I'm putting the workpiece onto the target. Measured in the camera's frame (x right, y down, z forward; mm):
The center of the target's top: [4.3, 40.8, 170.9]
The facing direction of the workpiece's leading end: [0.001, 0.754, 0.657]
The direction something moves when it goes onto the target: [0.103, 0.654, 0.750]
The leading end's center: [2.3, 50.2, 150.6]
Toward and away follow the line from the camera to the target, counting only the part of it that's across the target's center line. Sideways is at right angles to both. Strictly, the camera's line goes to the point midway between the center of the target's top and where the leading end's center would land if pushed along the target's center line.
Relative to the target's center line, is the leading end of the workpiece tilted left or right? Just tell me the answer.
Left
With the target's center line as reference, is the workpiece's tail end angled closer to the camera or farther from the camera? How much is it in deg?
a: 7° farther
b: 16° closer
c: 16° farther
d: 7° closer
a
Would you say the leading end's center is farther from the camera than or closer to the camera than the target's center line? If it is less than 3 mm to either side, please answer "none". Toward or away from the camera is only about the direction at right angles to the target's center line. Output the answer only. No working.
Closer
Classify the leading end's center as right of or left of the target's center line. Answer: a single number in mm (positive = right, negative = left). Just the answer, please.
-4.4
